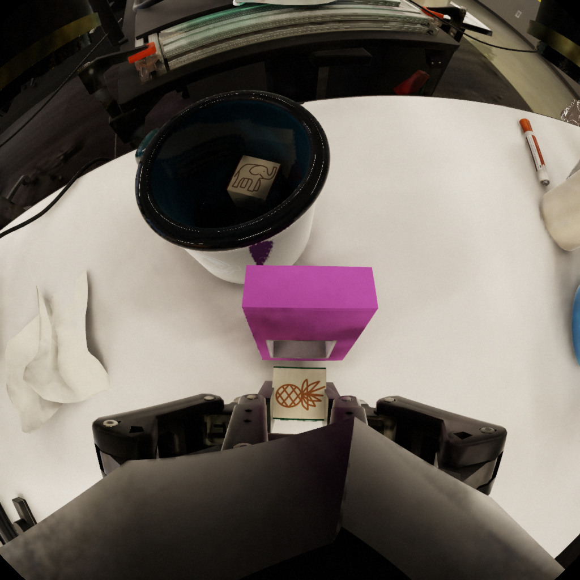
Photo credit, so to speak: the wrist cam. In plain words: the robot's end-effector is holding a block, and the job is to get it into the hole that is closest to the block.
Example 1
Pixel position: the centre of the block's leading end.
(300, 372)
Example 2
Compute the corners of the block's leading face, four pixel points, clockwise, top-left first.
(273, 366), (326, 367), (322, 377), (277, 375)
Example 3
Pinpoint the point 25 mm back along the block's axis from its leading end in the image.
(298, 413)
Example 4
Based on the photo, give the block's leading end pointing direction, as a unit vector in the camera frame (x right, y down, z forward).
[0.04, -0.88, 0.48]
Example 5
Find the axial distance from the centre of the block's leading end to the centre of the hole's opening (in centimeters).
1.04 cm
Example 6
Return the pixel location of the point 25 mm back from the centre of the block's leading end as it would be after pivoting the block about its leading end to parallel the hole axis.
(299, 413)
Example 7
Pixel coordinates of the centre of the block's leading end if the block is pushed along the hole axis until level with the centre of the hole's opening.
(300, 355)
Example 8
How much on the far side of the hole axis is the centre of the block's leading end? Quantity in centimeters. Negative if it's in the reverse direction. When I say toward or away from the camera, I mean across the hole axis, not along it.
1.22
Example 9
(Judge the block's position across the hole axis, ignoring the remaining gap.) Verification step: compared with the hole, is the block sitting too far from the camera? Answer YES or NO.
YES
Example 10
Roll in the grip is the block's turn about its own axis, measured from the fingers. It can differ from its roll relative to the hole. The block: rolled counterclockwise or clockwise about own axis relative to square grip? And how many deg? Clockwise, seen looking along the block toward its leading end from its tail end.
counterclockwise, 1°
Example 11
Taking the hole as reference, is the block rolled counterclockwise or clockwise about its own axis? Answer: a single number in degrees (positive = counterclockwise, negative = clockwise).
2
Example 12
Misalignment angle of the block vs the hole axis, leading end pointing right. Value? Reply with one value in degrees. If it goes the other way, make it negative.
2
